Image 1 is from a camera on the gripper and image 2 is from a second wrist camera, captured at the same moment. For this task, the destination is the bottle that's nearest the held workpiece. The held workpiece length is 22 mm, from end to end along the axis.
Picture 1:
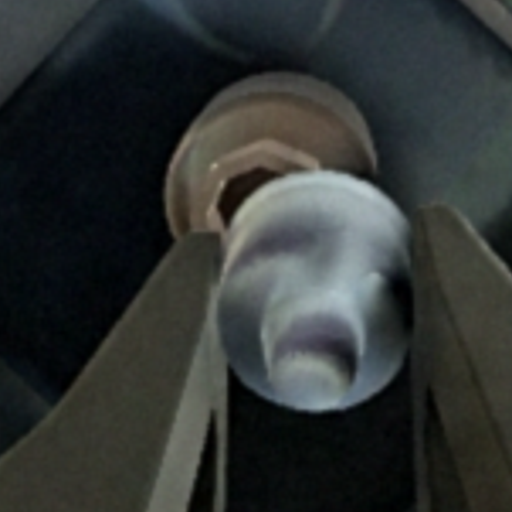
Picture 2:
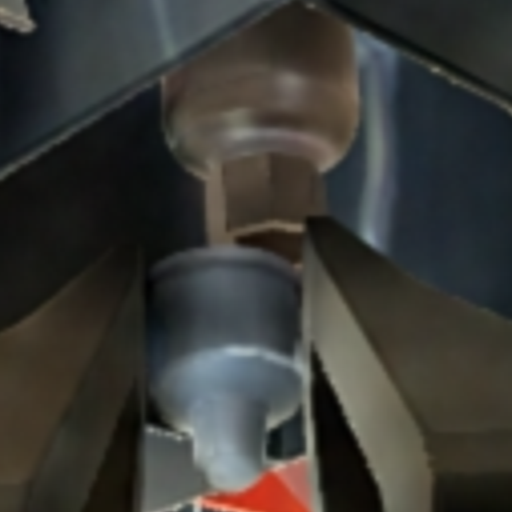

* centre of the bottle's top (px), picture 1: [260, 220]
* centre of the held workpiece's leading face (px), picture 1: [321, 263]
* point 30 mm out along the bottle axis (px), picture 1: [227, 298]
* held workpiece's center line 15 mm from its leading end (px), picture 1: [316, 336]
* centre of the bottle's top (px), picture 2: [270, 249]
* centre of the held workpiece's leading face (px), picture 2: [220, 291]
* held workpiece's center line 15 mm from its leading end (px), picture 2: [227, 418]
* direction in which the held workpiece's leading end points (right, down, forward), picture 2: [-0.07, -0.77, 0.63]
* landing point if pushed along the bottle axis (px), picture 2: [217, 240]
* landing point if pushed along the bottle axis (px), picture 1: [322, 250]

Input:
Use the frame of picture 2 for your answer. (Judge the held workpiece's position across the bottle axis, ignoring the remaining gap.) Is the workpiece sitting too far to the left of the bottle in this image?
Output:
Yes

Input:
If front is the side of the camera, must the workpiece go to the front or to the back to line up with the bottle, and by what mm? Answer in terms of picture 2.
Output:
To the back, 3 mm.

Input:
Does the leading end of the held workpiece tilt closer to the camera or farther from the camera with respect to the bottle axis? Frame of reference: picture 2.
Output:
farther

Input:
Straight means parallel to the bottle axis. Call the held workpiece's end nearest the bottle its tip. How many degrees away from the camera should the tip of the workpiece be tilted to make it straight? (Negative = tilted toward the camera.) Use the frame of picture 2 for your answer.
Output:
-9.5°

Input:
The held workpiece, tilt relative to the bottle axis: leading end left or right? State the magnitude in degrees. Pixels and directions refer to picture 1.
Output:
0.5° left

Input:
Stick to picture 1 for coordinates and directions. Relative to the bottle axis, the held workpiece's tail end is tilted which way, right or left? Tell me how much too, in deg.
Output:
0.5° right

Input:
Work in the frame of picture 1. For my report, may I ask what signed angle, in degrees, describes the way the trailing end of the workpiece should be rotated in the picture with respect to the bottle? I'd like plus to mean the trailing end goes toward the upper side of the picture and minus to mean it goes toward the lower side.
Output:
+9.5°

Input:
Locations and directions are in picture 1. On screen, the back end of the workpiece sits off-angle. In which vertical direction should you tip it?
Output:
Up
